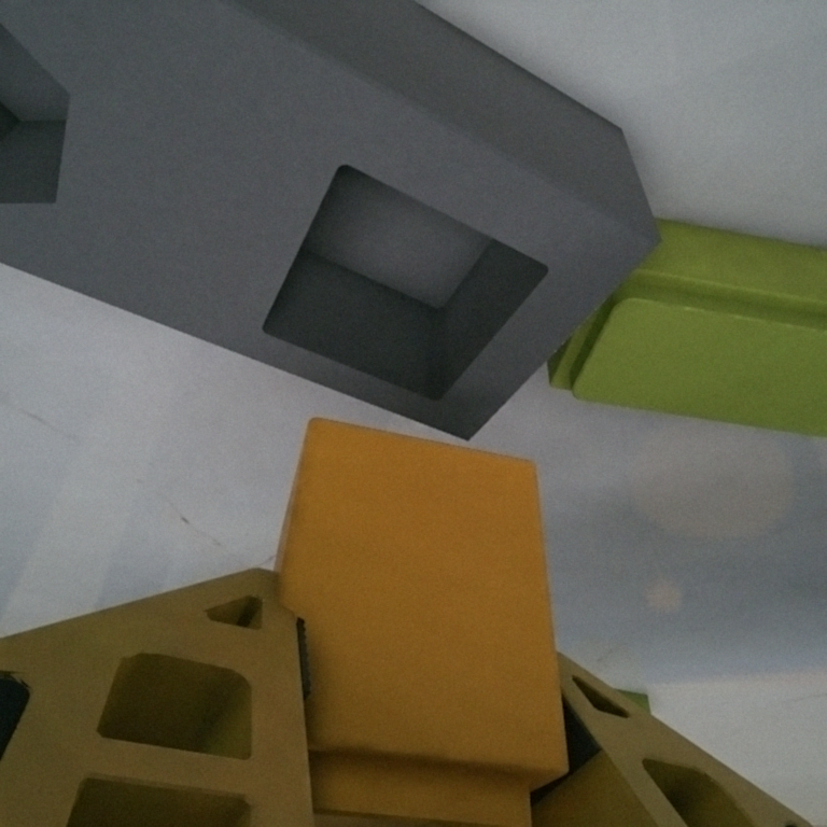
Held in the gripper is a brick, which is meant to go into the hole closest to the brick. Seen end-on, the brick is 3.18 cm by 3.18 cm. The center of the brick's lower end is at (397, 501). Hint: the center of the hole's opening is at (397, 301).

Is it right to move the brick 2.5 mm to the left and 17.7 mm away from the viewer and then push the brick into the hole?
Not yet. That move goes the wrong way. Roll the brick 12.3° clockwise, as seen from its back end. Shift the brick 2.5 mm to the left and 17.7 mm toward the viewer. Then slide it straight in.
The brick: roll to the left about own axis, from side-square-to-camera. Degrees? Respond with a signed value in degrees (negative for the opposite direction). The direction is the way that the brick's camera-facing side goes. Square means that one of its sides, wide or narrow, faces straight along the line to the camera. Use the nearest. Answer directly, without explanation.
-12.7
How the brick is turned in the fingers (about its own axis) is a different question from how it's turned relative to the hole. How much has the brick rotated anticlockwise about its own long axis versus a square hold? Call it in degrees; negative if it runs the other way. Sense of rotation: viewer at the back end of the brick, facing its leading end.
12.7
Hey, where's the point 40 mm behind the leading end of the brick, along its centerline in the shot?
(379, 805)
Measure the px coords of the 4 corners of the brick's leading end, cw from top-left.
(309, 414), (539, 461), (463, 566), (279, 535)
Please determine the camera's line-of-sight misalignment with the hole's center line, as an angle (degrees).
38.9°
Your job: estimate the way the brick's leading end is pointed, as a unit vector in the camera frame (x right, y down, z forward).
[0.04, -0.75, 0.66]
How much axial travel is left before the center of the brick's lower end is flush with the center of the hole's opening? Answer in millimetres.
25.2 mm
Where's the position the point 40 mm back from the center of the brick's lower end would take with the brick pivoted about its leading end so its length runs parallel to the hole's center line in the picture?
(376, 804)
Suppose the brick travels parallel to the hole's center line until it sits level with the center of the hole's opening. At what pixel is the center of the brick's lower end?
(406, 382)
